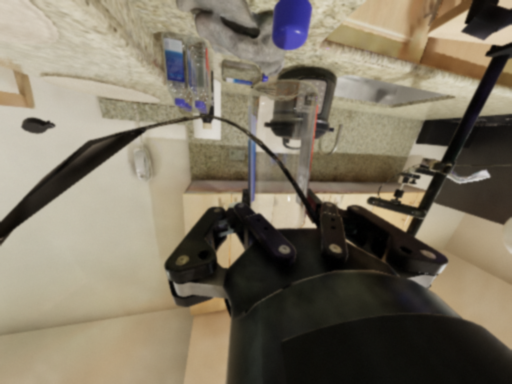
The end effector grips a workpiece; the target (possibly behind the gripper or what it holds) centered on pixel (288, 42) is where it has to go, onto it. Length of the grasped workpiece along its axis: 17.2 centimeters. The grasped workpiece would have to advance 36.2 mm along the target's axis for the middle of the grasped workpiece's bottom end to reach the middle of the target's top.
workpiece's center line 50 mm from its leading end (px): [278, 146]
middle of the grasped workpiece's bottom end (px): [282, 89]
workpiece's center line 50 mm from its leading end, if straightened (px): [275, 146]

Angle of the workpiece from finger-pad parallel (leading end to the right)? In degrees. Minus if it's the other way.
0

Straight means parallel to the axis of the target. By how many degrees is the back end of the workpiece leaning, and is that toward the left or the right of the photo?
4°, toward the right.

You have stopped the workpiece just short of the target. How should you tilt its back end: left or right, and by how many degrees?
Left, 4°
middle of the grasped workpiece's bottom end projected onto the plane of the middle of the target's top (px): [287, 39]

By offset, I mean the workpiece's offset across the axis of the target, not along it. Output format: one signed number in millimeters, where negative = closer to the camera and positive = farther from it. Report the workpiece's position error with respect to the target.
-4.1

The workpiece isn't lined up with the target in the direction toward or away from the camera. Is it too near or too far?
Too near
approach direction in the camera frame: [0.08, -0.94, -0.34]

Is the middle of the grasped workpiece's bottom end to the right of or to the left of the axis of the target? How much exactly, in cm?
left, 0.11 cm
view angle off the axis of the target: 65°

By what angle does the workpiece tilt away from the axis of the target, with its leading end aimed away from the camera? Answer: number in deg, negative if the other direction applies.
3

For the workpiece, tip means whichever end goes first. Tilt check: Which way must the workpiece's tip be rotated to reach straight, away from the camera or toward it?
The tip must be rotated 3° toward the camera.
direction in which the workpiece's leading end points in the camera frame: [0.01, -0.96, -0.28]
